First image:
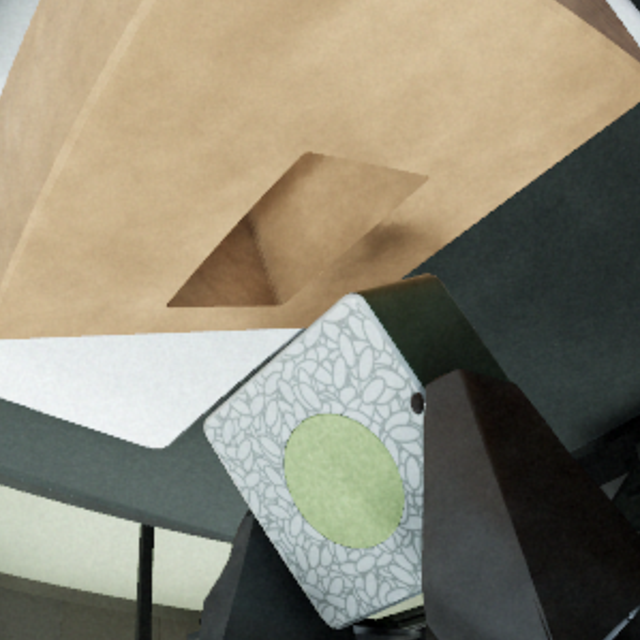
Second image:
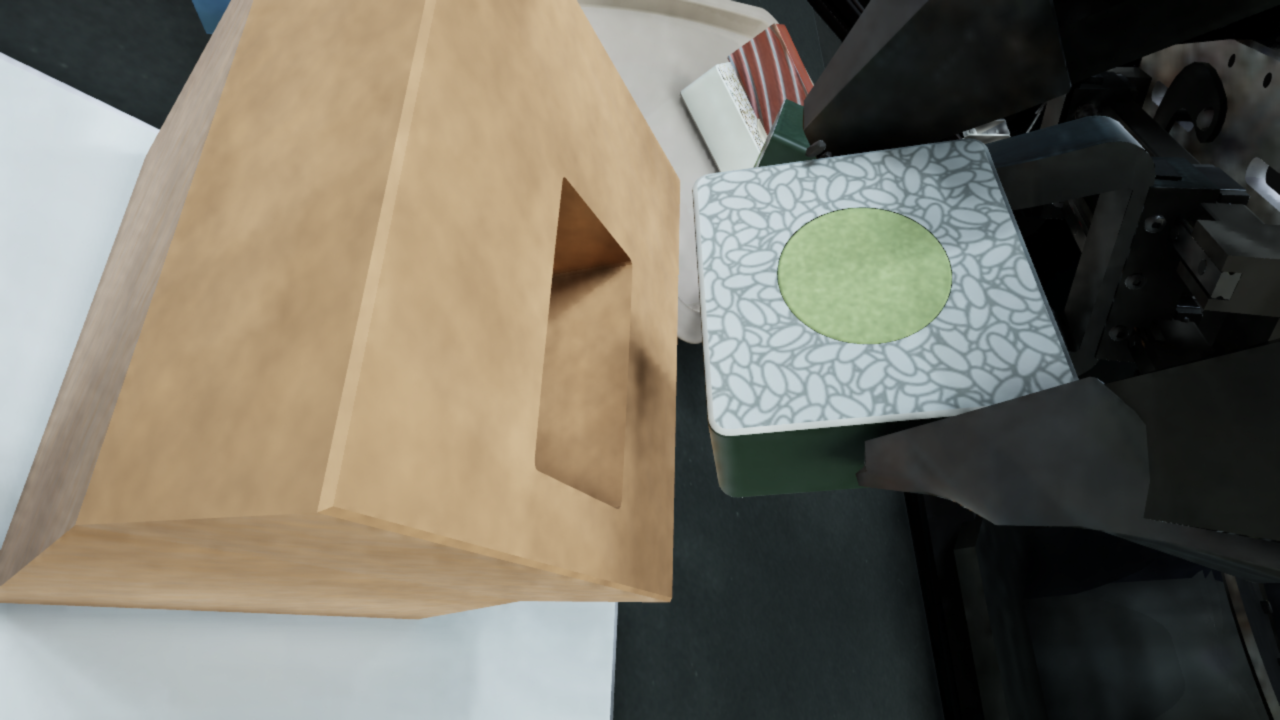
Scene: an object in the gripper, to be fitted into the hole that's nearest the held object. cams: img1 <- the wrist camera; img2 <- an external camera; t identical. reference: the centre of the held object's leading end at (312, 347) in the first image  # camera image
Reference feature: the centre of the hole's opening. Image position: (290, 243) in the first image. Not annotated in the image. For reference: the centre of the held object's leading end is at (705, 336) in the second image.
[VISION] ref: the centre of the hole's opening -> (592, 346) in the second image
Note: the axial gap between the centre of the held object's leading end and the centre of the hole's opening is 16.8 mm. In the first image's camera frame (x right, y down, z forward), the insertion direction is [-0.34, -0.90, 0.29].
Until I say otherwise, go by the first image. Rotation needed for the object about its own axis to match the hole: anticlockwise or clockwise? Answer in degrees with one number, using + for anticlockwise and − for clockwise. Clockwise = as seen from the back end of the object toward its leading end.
6
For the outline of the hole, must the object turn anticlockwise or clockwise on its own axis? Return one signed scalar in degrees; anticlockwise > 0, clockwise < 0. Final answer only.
6
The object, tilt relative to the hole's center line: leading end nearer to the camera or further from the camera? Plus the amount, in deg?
Nearer, 7°
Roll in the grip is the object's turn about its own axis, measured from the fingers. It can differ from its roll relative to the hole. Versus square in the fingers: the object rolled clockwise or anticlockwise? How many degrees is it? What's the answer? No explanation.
Clockwise, 5°
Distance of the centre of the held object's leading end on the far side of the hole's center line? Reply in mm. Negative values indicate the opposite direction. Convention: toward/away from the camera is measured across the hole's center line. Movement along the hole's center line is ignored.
0.1
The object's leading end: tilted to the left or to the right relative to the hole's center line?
Left
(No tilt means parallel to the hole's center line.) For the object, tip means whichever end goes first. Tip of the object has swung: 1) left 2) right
1
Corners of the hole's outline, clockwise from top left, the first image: (303, 150), (433, 177), (282, 306), (163, 307)
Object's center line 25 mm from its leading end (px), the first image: (406, 495)
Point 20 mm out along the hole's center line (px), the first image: (332, 363)
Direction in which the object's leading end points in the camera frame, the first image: [-0.54, -0.83, 0.15]
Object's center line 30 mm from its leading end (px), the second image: (949, 313)
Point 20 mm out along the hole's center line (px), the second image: (732, 327)
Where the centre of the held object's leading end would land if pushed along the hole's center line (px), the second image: (587, 352)
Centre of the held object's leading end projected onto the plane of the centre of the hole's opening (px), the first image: (278, 248)
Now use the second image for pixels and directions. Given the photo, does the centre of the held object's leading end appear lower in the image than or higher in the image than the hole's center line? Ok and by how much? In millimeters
Lower, 0.7 mm
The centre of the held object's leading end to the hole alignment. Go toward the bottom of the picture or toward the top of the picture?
Up
